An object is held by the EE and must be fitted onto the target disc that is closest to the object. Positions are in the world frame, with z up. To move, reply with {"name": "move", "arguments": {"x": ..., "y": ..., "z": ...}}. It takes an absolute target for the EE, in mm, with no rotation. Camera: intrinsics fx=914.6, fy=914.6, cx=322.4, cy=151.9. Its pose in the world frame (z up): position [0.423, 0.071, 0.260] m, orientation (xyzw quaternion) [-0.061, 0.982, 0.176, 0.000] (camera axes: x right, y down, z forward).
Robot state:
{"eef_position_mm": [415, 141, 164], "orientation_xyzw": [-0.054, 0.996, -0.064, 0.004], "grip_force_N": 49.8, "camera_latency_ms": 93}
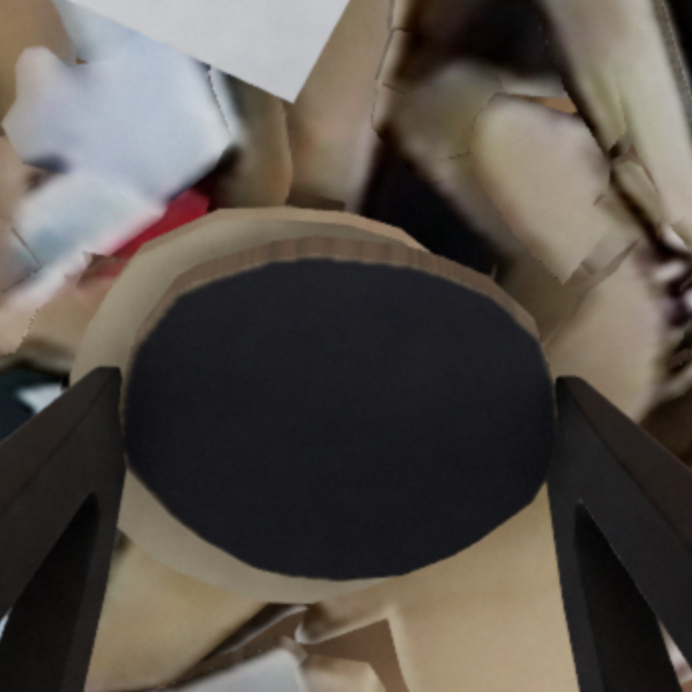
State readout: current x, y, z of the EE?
[415, 141, 164]

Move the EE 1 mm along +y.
{"name": "move", "arguments": {"x": 415, "y": 142, "z": 164}}

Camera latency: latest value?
93 ms
